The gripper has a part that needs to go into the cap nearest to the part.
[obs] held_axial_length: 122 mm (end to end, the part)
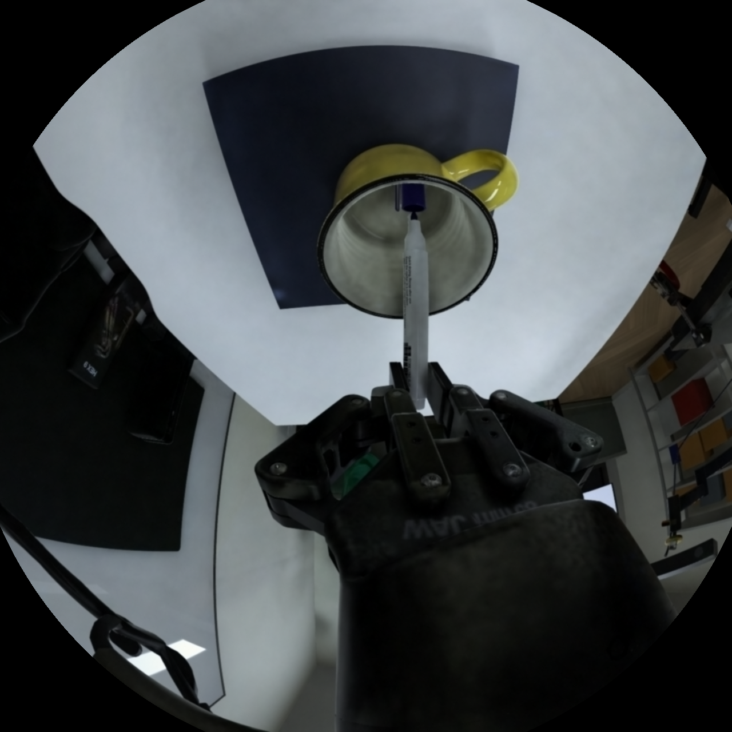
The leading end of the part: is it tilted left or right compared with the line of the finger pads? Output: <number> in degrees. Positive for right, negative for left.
1.3
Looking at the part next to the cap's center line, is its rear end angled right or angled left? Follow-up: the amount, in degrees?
0.6° right
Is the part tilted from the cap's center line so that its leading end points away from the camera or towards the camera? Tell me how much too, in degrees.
5.1° away
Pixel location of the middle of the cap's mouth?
(413, 208)
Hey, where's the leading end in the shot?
(413, 211)
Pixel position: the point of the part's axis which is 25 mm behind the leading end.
(415, 247)
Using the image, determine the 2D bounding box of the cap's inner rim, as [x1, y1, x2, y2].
[403, 204, 424, 212]
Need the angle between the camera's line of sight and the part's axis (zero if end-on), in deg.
63.5
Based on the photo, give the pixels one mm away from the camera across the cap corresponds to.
0.6
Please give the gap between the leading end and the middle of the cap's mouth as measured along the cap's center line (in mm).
3.0
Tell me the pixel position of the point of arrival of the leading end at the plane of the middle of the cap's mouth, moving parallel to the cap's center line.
(413, 207)
